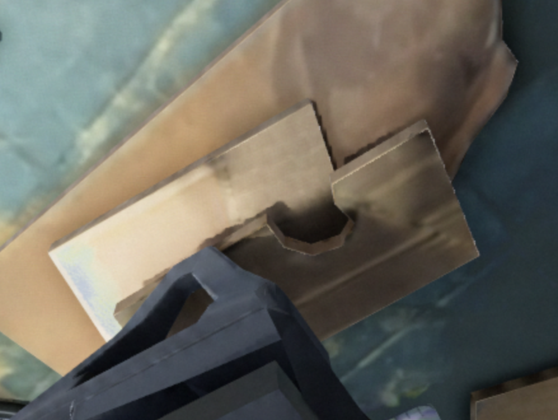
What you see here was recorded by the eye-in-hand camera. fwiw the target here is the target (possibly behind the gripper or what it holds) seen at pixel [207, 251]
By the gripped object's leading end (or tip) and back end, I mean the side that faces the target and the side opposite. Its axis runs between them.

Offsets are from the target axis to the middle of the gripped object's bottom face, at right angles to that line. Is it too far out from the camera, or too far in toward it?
Too far out from the camera, 3 mm.

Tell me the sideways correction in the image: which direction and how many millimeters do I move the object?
Left, 26 mm

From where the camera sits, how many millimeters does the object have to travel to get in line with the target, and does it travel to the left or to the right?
26 mm, to the left

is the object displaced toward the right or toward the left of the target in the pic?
toward the right
